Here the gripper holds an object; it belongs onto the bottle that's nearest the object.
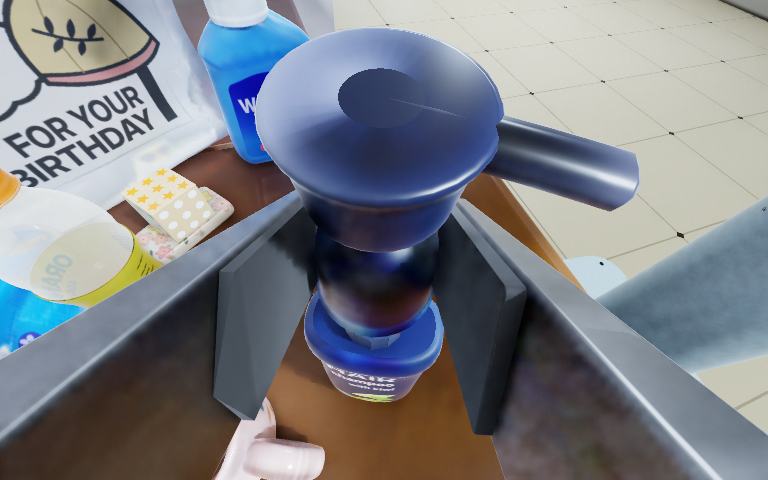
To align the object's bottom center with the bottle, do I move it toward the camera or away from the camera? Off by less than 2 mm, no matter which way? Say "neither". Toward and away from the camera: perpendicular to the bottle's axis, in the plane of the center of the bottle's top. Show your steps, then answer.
Bottom at [376, 275], bottle at [375, 307]
Gap along the axis ≈ 44.8 mm
Pushed straight on, it lands at [374, 319]
Its miss has a component of 12.1 px toward the camera
Scale that way ≈ 2.01 px/mm
Offset = 12.1 / 2.01 = 6.0 mm
Answer: away

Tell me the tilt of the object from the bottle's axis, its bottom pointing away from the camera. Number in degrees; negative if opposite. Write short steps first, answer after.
If it were straight, the object would be seen about 27° from end-on
It's seen about 20° from end-on
Its top leans 27 - 20 = 7° toward the camera, so its bottom points away from the camera
Answer: +7
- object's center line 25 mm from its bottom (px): [377, 245]
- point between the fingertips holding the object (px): [377, 242]
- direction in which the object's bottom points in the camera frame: [-0.03, 0.45, 0.89]
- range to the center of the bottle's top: 15.1 cm
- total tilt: 7 deg
